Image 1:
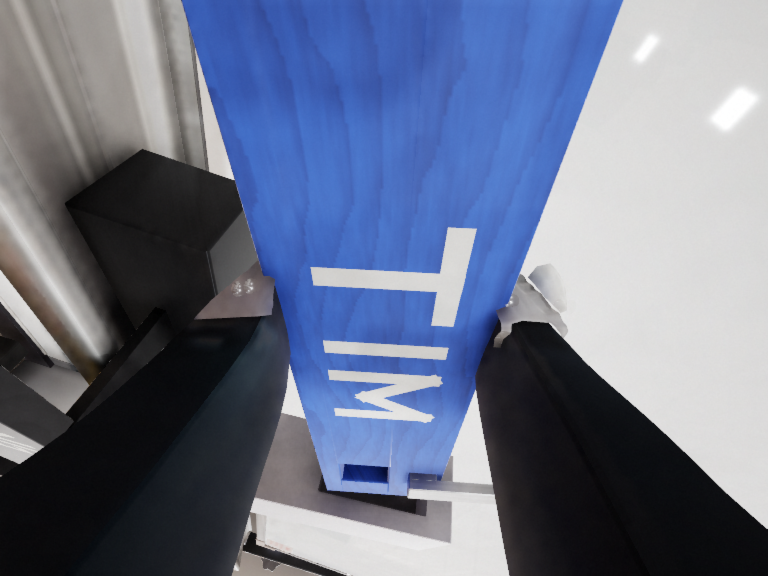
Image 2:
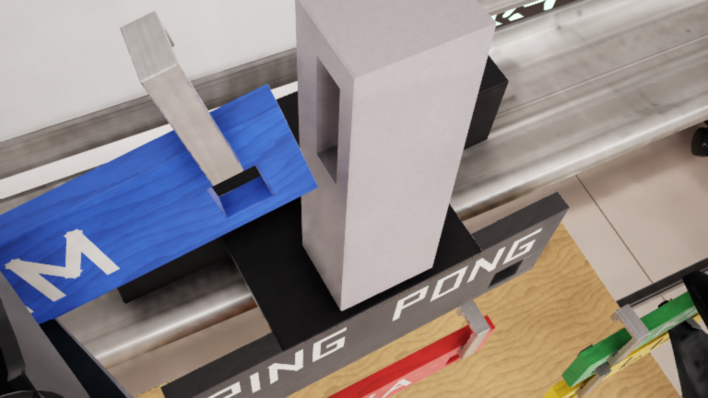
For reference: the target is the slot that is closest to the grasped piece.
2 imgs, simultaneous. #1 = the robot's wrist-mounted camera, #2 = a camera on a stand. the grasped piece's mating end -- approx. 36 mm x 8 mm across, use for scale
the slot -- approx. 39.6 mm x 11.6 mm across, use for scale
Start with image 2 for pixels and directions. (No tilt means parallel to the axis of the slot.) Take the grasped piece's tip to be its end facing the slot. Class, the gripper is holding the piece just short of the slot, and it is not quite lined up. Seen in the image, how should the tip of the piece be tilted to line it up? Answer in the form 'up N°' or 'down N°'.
down 4°
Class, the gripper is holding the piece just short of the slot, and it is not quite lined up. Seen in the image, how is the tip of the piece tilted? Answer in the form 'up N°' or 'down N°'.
up 4°
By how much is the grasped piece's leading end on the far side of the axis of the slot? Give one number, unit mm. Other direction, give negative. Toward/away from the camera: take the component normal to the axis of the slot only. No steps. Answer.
0
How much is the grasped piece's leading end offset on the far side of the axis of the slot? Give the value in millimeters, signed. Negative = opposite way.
0
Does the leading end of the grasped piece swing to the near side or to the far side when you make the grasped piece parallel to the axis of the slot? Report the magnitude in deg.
far side, 14°
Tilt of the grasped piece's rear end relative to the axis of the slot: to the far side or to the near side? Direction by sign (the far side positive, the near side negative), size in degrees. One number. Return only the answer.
14
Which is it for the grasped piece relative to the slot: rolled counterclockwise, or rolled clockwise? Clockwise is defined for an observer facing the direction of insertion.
counterclockwise
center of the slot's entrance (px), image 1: (375, 485)
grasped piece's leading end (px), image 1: (381, 481)
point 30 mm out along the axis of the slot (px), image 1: (398, 465)
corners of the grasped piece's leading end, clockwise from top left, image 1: (330, 465), (433, 472), (434, 498), (326, 490)
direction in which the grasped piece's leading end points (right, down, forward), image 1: [-0.02, 0.72, 0.69]
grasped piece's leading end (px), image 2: (294, 138)
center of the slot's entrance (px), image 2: (327, 124)
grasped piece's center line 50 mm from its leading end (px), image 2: (111, 229)
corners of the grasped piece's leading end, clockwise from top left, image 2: (267, 82), (279, 106), (318, 187), (307, 166)
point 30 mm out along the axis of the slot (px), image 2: (216, 169)
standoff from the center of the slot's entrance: 9 mm
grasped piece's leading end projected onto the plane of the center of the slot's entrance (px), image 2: (327, 125)
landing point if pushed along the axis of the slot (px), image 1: (375, 486)
